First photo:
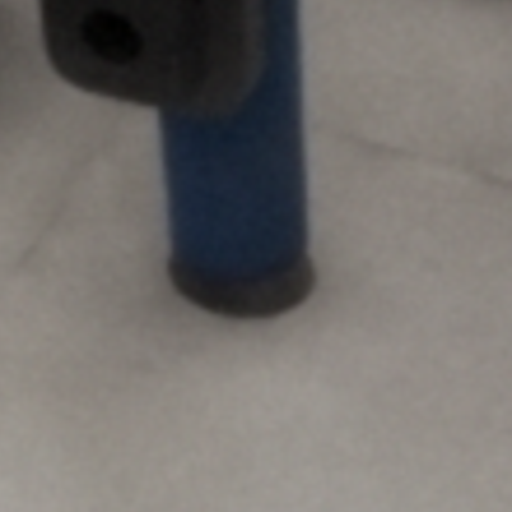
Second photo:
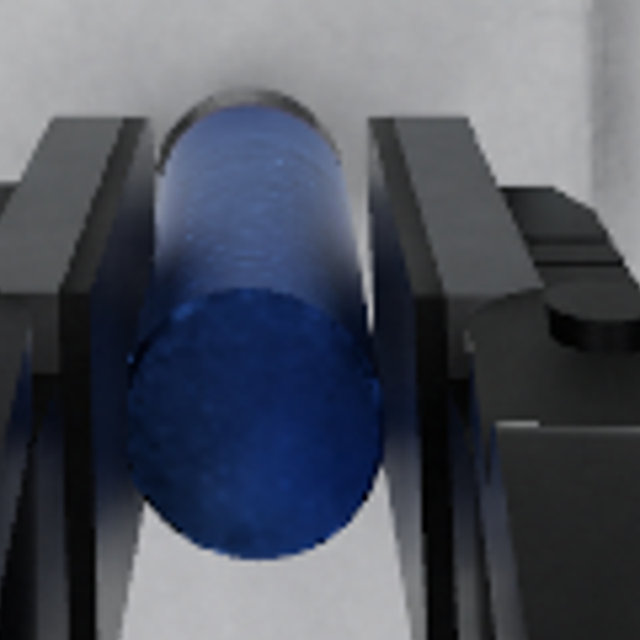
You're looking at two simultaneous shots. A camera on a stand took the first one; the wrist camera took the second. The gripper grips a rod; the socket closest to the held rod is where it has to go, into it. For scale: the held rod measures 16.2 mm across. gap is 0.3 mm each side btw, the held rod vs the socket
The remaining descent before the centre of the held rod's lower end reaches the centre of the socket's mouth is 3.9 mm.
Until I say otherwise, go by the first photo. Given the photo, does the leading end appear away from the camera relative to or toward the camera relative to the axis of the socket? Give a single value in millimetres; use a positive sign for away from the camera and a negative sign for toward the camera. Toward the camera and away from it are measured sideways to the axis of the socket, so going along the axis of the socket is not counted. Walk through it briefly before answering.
The first photo: leading end at (239, 241), socket at (242, 269)
The second photo: leading end at (254, 193), socket at (247, 186)
Let g be the gap along the axis, d the offset away from the first photo's camera, and s the offset to the right in the first photo
s ≈ -0.6 mm
In the first photo it looks 3.2 mm out along the axis: 0.78 g + 0.63 d = 3.2
In the second photo it looks 0.3 mm across the axis (right is positive): 1.0 d - 0.01 s = 0.3
Solving: g = 3.9 mm, d = 0.3 mm
Answer: +0.3
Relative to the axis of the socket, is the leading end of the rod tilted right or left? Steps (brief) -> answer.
Leading end at (239, 241)
10 mm back along its center line: (235, 177)
If it were straight, that would be at (247, 172)
The difference has a component of 11.1 px left
At about 8.92 px/mm, that's 11.1 / 8.92 = 1.2 mm
Its tail end leans asin(1.2 / 10) = 7° that way, so its leading end points right
Answer: right
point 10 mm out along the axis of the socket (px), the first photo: (249, 201)
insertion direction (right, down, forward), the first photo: [-0.01, 0.70, 0.71]
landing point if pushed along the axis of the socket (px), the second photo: (249, 178)
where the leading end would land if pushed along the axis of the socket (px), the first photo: (236, 267)
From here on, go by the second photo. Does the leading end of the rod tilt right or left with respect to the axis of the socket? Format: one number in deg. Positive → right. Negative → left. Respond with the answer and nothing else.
+5
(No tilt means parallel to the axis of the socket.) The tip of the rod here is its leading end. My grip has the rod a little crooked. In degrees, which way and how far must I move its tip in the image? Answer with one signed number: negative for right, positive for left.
5°
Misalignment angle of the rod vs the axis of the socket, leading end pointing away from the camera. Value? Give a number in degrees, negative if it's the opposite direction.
+7
